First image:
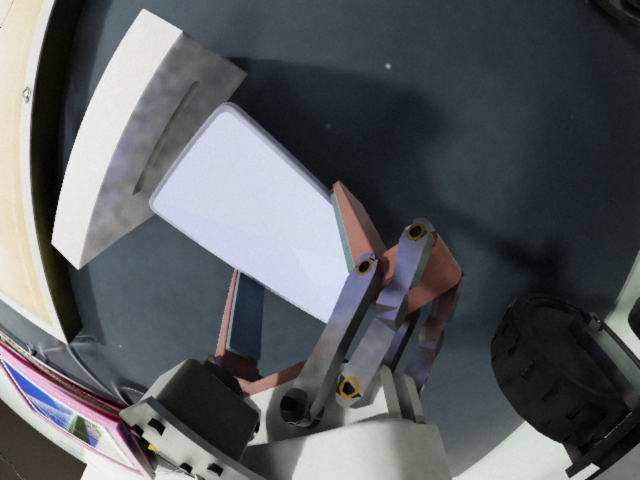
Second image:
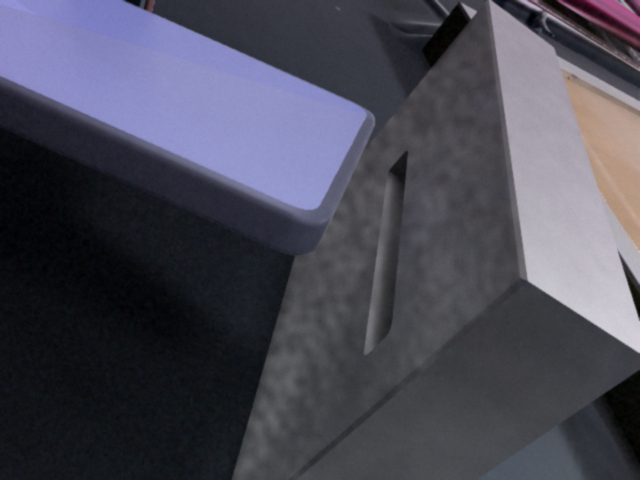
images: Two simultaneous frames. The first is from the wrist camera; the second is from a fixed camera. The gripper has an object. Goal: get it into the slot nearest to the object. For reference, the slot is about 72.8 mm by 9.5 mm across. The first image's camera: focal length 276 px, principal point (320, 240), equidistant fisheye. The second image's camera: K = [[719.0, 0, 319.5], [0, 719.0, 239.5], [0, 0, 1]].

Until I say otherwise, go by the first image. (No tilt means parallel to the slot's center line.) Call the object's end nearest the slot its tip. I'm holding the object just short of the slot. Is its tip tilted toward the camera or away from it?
Toward the camera.
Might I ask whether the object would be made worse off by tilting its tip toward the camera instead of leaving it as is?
Yes
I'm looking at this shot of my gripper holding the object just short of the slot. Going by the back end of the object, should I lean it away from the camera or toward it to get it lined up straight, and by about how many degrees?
Toward the camera, 15°
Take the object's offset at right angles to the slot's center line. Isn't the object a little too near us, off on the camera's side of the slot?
Yes
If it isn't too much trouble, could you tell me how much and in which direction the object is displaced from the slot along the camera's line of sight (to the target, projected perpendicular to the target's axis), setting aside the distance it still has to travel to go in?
11.5 mm toward the camera
